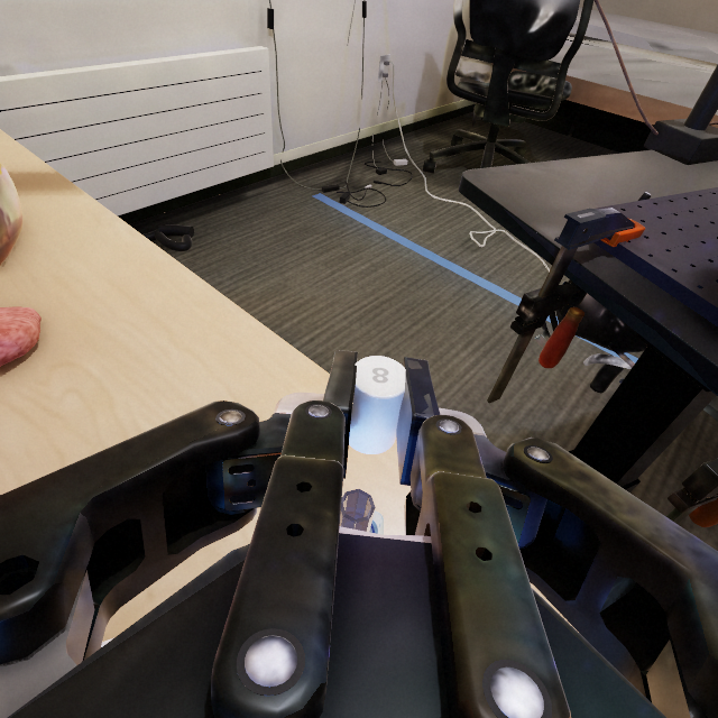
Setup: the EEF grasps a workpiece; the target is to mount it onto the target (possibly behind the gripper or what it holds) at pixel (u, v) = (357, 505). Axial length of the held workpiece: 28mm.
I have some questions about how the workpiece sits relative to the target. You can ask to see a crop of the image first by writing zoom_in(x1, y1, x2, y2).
zoom_in(240, 320, 470, 550)
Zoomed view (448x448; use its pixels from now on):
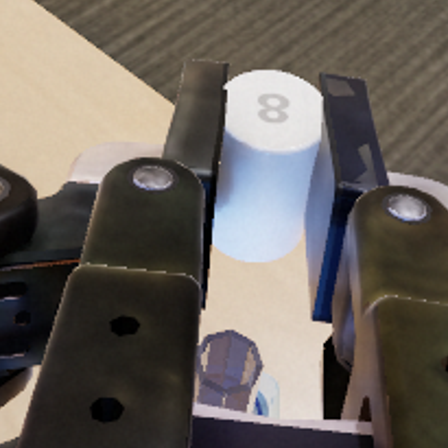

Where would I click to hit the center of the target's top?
(227, 361)

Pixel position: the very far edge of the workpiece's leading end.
(260, 178)

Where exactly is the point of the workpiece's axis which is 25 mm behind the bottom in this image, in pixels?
(271, 119)

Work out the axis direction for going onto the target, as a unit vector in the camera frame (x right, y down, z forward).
[-0.09, 0.70, 0.70]

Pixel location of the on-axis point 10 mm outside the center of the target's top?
(232, 335)

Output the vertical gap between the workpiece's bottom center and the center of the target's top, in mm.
33.4 mm

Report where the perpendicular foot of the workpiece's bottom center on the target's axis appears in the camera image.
(245, 264)

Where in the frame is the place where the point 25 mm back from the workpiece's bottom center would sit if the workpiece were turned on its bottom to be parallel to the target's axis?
(270, 120)

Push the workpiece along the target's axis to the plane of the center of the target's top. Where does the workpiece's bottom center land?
(234, 318)

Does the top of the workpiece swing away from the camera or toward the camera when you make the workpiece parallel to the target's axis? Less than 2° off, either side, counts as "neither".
neither

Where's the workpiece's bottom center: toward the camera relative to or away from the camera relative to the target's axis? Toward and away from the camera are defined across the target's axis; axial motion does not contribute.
away
